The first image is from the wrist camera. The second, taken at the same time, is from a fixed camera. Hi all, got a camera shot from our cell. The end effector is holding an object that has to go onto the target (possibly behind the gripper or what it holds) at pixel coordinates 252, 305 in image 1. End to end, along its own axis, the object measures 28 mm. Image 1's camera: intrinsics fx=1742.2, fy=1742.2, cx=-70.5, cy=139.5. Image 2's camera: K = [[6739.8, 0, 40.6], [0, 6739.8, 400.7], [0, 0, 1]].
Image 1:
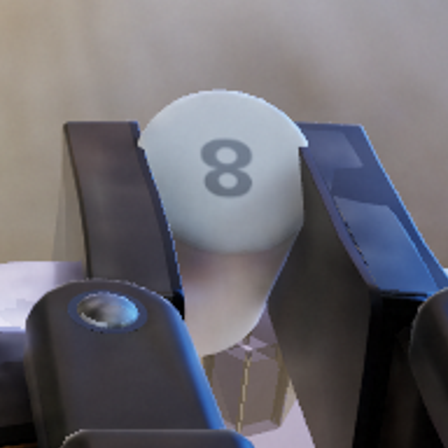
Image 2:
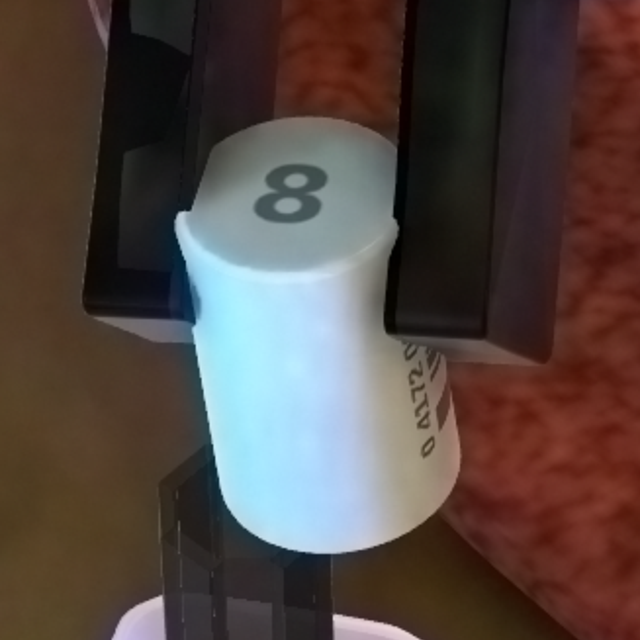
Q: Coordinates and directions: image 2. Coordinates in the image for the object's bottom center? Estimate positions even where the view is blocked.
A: (340, 468)

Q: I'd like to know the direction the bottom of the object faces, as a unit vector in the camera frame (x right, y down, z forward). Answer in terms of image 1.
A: [-0.01, 0.45, 0.89]

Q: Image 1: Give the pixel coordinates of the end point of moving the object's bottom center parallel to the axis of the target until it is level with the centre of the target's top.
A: (184, 303)

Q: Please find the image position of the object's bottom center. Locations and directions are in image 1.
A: (185, 278)

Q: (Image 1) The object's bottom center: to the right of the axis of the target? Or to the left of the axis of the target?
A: left

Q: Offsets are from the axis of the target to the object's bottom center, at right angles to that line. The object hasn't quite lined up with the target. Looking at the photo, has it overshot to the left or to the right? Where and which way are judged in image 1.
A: It has overshot to the left.

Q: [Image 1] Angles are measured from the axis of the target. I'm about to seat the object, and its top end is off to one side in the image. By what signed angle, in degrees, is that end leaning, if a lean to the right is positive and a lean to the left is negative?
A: 7°

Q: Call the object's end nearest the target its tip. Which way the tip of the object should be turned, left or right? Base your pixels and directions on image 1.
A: It should be turned to the right.

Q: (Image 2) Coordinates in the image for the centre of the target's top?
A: (244, 505)

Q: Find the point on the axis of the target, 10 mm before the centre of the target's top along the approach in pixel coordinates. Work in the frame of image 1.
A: (257, 267)

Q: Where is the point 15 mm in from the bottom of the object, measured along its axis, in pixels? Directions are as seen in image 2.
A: (314, 320)

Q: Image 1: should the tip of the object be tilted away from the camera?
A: no

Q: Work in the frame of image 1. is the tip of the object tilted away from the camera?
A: yes

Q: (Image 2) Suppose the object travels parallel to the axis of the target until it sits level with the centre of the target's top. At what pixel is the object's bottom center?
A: (341, 525)

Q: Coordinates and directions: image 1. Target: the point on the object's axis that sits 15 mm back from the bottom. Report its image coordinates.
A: (206, 222)

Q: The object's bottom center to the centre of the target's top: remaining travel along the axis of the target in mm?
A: 6 mm

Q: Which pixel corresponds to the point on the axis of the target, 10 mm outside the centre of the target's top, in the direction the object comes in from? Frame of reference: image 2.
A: (241, 416)

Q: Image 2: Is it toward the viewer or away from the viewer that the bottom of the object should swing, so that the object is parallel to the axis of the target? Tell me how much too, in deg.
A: away, 4°

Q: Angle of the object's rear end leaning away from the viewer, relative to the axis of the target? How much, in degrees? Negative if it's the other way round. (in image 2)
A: 4
